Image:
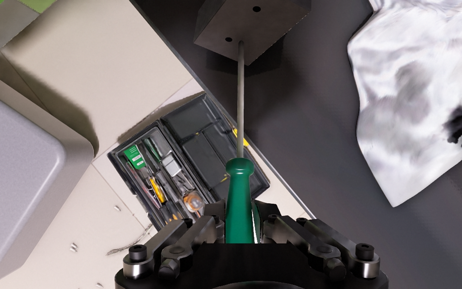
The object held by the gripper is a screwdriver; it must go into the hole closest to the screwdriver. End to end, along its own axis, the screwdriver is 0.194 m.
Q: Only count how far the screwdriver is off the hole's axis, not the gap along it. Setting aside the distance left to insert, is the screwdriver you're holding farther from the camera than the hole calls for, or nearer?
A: Nearer

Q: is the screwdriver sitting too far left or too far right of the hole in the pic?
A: too far right

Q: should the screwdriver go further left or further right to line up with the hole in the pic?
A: further left

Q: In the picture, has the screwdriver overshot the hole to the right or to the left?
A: It has overshot to the right.

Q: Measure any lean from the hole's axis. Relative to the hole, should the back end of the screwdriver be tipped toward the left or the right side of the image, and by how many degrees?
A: Toward the left side, 5 degrees

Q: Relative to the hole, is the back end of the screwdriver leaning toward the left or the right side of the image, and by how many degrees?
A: Toward the right side, 5 degrees
